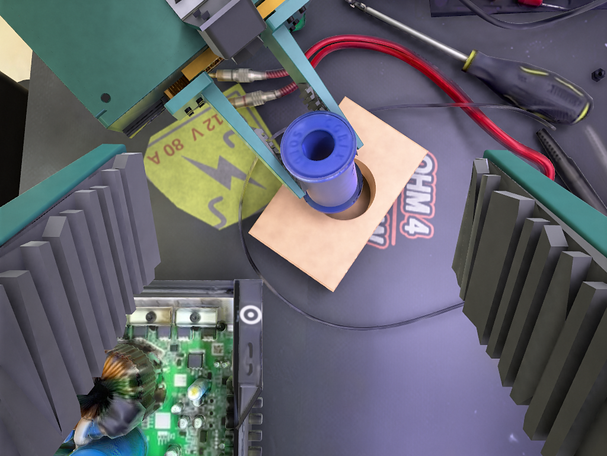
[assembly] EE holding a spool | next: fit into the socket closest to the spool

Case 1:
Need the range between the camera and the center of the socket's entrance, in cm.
28.5 cm

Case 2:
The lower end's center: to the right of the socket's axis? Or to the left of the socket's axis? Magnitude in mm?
left, 9.1 mm

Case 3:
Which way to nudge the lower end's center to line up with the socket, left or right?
right

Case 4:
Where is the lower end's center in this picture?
[331, 183]

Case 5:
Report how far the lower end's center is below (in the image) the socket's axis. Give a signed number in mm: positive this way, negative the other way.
0.9

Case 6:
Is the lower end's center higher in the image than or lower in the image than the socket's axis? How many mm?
lower, 0.9 mm

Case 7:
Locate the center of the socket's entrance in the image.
[343, 187]

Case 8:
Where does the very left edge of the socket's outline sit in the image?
[310, 187]

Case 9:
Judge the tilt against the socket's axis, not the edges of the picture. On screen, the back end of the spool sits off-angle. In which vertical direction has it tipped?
Up

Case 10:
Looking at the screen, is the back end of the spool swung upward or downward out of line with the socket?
upward

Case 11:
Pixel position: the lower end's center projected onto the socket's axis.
[345, 182]

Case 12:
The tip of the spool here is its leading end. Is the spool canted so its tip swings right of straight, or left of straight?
Right

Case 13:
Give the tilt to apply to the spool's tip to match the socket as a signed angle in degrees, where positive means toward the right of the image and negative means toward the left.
-10.7°

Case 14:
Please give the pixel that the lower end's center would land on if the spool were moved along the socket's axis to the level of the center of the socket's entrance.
[329, 189]

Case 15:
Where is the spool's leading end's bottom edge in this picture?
[331, 213]

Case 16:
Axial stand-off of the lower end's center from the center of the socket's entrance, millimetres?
Can't tell exactly when looking along the axis: probably 4 to 33 mm. A side view would settle it.

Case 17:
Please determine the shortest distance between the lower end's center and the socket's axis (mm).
9.1 mm
